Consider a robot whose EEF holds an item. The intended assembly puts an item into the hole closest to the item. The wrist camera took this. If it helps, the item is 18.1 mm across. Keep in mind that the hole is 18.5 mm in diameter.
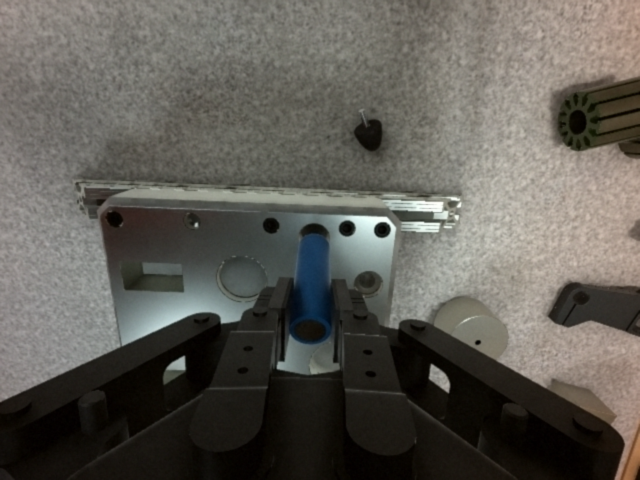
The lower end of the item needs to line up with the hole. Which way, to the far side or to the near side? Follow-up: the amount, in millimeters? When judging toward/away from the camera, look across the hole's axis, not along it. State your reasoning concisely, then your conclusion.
Leading end at (314, 246), hole at (314, 238)
Gap along the axis ≈ 8.5 mm
Pushed straight in, it lands at (314, 241)
Its miss has a component of 3.1 px to the far side
Scale that way ≈ 1.57 px/mm
Offset = 3.1 / 1.57 = 2.0 mm
Answer: Near side, 2.0 mm
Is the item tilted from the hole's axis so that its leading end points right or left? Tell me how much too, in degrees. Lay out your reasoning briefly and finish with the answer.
Leading end at (314, 246)
50 mm back along its center line: (311, 307)
If it were straight, that would be at (313, 284)
The difference has a component of 1.7 px left
At about 2.23 px/mm, that's 1.7 / 2.23 = 0.8 mm
Its tail end leans asin(0.8 / 50) = 1° that way, so its leading end points right
Answer: Right, 1 deg
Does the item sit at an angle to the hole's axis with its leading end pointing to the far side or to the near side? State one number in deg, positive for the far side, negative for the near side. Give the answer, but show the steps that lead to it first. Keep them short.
If it were straight, the item would be seen about 20° from end-on
It's seen about 34° from end-on
Its tail end leans 34 - 20 = 14° to the far side, so its leading end points to the near side
Answer: -14
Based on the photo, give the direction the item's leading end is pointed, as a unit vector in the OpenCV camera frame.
[0.01, -0.55, 0.84]
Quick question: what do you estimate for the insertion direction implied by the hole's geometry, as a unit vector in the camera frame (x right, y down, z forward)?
[-0.01, -0.32, 0.95]
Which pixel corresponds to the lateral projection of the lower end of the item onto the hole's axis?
(313, 243)
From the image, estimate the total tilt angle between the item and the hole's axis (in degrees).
15 deg
